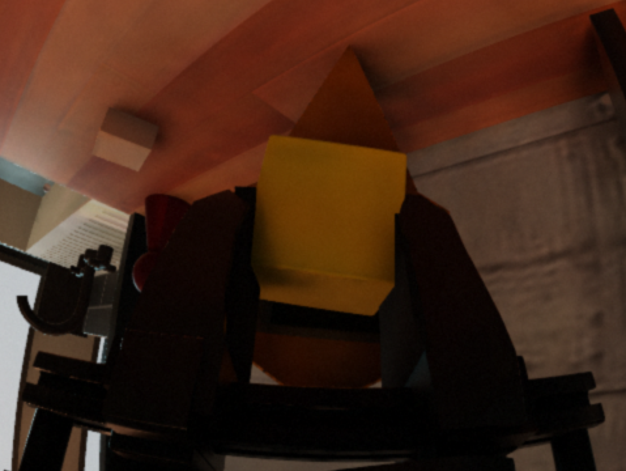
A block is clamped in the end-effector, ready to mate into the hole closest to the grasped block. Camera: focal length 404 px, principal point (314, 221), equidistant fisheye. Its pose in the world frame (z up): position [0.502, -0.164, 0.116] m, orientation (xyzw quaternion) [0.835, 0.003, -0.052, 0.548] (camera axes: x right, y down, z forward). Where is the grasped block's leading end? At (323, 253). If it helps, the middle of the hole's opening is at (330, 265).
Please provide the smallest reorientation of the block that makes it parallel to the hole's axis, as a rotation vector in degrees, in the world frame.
[1, 0, 4]

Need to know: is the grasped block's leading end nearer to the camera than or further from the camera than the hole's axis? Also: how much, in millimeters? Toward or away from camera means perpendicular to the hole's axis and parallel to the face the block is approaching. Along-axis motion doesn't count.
2.3 mm further

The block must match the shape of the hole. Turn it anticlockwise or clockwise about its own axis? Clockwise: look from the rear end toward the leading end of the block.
anticlockwise

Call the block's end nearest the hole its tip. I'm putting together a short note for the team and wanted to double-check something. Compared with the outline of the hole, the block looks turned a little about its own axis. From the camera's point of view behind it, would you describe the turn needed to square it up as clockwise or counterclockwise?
Counterclockwise

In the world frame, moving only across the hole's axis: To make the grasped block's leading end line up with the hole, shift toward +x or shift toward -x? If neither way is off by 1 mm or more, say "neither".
+x

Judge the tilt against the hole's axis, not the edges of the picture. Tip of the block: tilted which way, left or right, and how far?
4° to the left

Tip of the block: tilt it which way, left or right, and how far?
4° to the right

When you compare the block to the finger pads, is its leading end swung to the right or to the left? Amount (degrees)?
0 deg

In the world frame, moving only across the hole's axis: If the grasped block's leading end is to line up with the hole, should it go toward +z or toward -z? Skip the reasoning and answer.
+z

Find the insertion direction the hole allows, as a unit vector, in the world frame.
[0.00, -1.00, 0.00]

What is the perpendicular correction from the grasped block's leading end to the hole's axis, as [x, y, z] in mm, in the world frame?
[2.0, 0.0, 2.0]

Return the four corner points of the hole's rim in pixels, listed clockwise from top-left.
(275, 204), (396, 212), (391, 333), (258, 322)

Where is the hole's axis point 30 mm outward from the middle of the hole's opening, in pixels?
(328, 219)

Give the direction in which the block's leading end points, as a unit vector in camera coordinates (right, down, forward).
[-0.02, 0.41, 0.91]

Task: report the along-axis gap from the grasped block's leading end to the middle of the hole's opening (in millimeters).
3.6

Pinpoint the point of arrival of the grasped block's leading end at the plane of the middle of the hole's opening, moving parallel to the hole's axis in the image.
(323, 258)
